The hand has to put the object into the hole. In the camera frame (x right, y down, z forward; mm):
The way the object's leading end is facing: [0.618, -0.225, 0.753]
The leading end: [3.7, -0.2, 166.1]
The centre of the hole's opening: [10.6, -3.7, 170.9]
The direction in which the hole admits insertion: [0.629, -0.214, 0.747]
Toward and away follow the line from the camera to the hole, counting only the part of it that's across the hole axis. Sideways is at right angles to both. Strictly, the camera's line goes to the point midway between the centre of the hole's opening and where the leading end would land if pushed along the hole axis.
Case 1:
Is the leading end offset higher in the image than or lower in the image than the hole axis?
Lower
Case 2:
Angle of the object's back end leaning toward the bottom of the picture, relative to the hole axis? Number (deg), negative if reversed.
1
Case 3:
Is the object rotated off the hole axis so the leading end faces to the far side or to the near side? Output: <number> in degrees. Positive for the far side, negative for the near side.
1
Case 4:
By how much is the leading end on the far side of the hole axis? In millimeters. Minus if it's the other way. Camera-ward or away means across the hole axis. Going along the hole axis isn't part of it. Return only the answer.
2.6
